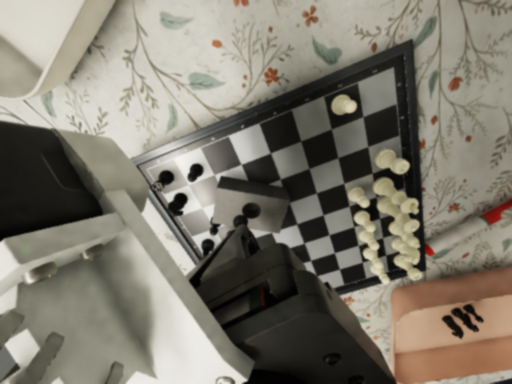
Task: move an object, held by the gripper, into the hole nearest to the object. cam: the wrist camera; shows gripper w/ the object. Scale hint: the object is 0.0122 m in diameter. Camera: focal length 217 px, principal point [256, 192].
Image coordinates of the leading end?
[240, 220]
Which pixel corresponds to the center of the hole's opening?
[251, 210]
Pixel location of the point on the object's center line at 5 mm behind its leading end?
[240, 224]
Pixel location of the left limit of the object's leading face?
[233, 220]
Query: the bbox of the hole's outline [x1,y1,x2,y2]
[242, 202, 260, 218]
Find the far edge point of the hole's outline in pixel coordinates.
[251, 218]
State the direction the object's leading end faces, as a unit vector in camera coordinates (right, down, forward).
[-0.02, -0.43, 0.90]
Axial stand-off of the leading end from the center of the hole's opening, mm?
12.3 mm
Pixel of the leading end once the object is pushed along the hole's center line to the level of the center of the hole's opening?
[241, 212]
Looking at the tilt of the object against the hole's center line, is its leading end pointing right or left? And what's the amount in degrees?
Unclear from this view: probably between 19° left and 14° right. I'd look again from closer, or from another side.
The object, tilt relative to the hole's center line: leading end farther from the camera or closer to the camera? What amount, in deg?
Unclear from this view: somewhere between 23° closer and 10° farther. A closer look or another angle would help.
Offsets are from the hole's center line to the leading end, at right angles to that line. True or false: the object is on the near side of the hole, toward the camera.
False
